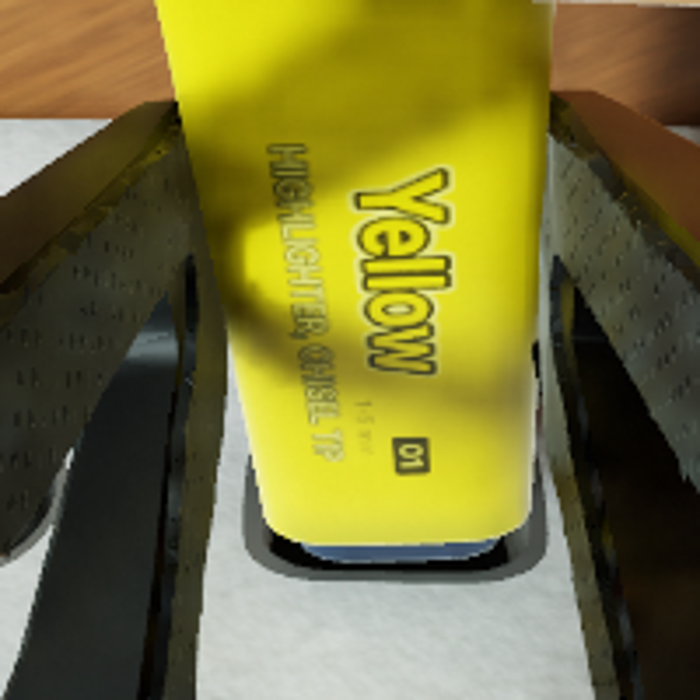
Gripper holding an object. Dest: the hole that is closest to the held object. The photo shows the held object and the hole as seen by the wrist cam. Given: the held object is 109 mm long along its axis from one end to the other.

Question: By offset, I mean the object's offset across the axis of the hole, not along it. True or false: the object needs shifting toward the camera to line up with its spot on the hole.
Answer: False

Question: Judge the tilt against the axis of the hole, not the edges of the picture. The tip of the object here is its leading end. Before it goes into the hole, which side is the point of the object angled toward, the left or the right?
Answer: It's angled toward the right.

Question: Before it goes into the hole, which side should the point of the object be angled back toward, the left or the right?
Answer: It should be angled back toward the left.

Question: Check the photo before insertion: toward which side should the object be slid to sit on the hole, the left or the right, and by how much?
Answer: The left, 0.6 mm

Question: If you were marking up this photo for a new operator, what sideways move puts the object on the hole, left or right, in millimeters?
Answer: Left, 0.6 mm

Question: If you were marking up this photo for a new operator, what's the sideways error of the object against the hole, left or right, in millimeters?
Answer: Right, 0.6 mm
